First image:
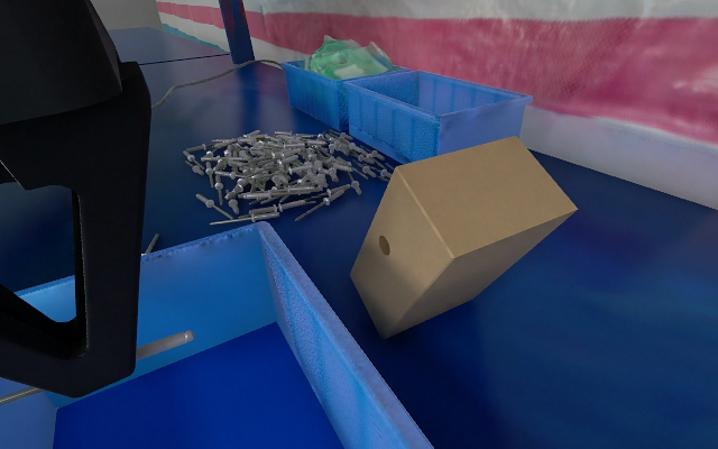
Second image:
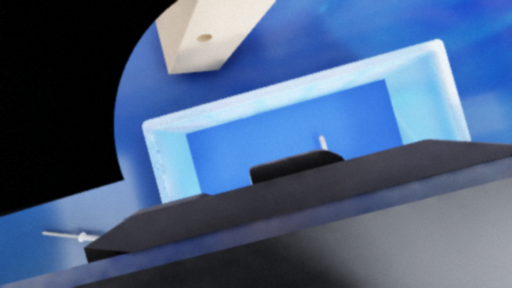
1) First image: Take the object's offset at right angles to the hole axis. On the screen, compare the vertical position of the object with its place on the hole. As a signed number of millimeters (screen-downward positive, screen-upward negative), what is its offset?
+6.1 mm

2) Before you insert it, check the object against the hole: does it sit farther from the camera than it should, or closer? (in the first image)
Closer
